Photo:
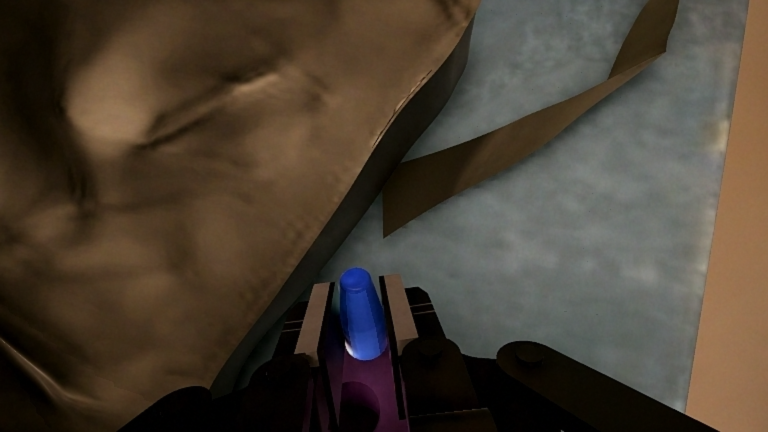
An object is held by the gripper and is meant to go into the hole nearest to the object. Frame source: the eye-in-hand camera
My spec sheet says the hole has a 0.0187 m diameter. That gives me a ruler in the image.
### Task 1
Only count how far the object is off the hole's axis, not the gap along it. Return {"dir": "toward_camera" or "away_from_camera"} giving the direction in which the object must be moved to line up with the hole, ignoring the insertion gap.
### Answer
{"dir": "toward_camera"}

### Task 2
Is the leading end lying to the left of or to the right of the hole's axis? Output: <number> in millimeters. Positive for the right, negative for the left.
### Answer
10.6

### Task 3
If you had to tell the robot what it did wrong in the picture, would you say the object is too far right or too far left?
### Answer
I'd say it's too far right.
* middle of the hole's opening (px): (350, 411)
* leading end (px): (366, 340)
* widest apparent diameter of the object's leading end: 43 px
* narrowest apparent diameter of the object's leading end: 38 px
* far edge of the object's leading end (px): (361, 322)
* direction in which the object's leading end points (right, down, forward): [0.07, 0.75, 0.66]
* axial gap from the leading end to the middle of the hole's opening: 6.2 mm
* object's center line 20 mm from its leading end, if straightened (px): (360, 306)
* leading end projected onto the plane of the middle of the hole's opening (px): (368, 349)
